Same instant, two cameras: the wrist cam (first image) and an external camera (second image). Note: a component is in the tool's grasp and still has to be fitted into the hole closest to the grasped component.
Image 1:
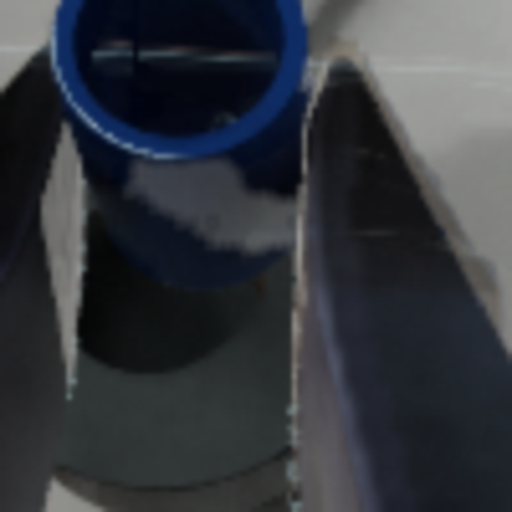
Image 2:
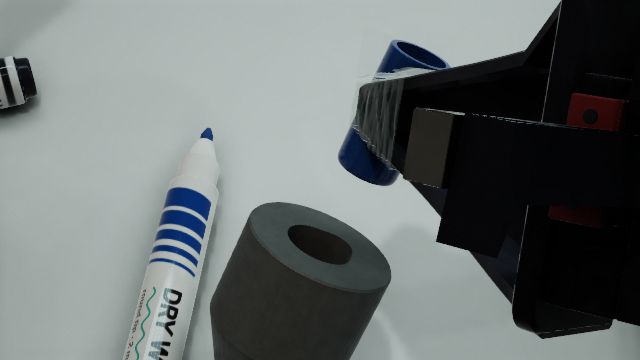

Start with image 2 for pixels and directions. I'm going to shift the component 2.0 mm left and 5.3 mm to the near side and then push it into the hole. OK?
Yes. It's already straight, so go ahead.
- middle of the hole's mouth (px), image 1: (158, 282)
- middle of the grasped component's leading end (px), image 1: (214, 198)
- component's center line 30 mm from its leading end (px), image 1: (192, 41)
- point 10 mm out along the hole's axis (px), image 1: (149, 251)
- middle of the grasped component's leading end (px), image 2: (367, 170)
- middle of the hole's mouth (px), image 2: (321, 244)
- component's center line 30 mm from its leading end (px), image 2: (422, 57)
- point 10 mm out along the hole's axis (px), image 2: (339, 208)
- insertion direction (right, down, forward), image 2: [-0.40, 0.84, 0.36]
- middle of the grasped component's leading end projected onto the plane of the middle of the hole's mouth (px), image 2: (333, 239)
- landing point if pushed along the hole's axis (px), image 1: (224, 266)
